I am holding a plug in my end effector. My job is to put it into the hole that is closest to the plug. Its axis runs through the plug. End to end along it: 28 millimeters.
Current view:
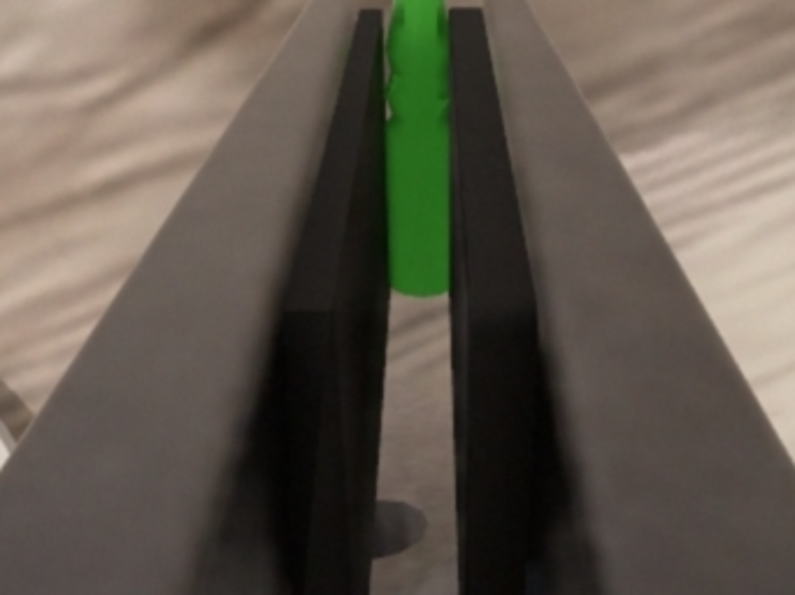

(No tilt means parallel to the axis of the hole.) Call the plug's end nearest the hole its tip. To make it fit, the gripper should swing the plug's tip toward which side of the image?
Right

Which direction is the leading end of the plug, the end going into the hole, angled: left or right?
left

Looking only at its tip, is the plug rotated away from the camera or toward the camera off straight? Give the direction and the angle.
Away from the camera, 9°

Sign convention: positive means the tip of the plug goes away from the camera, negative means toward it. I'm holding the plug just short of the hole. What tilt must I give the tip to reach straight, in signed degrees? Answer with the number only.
-9

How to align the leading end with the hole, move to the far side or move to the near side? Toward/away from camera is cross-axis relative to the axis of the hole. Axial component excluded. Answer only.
Near side

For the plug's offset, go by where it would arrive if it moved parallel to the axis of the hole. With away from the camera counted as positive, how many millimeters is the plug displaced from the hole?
16.2 mm
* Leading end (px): (422, 281)
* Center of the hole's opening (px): (374, 528)
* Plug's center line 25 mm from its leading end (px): (418, 25)
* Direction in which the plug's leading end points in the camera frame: [0.00, 0.91, 0.41]

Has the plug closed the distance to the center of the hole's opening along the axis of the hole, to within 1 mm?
No
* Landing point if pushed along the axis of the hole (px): (437, 434)
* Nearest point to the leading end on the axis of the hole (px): (353, 349)
